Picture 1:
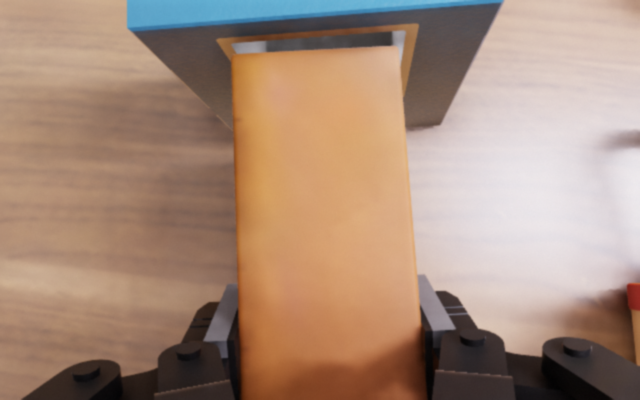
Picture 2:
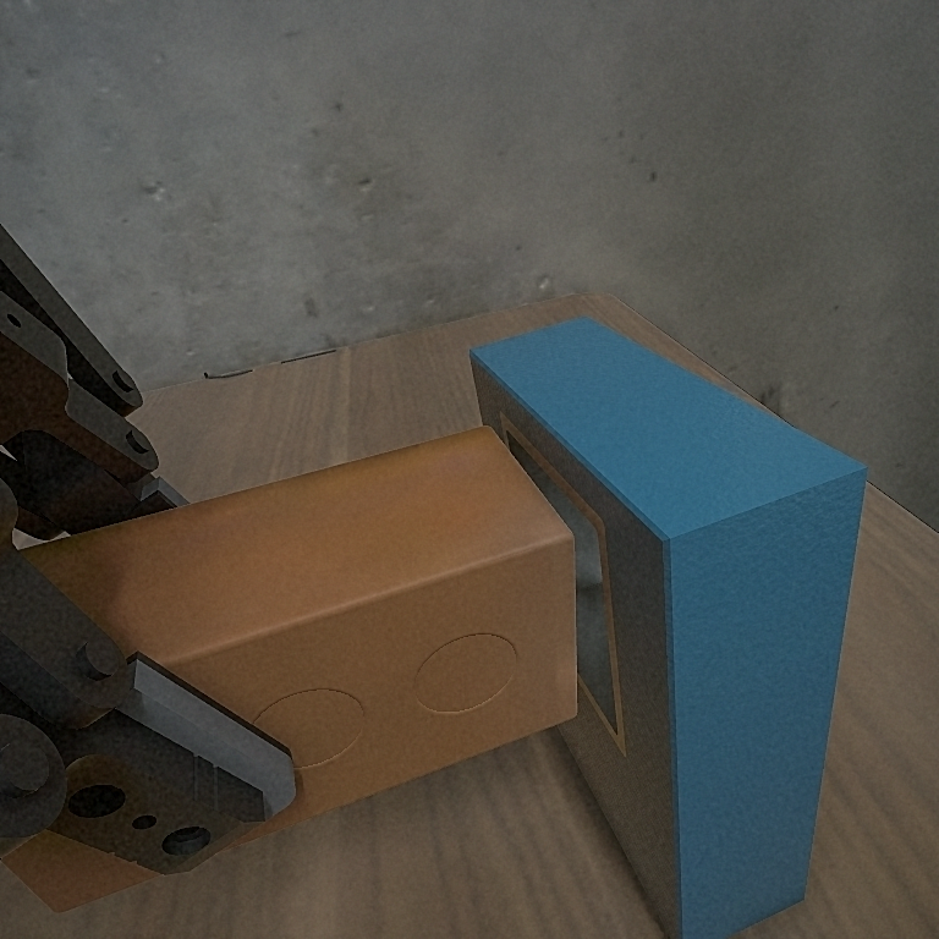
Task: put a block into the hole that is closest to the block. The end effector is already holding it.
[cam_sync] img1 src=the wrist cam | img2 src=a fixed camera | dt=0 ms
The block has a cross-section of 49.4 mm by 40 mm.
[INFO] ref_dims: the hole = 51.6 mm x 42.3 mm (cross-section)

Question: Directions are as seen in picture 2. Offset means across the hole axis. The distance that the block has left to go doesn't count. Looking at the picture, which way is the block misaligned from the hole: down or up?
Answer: Up

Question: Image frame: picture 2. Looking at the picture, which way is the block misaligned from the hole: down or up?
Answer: Up

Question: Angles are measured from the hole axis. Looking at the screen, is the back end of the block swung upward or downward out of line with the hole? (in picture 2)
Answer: upward

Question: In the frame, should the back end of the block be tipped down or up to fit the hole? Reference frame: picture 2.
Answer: down

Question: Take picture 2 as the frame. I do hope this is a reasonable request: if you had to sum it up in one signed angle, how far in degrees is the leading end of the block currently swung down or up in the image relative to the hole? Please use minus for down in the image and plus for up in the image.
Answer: -2°

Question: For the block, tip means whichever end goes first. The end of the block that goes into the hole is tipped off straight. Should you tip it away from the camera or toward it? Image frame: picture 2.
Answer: toward
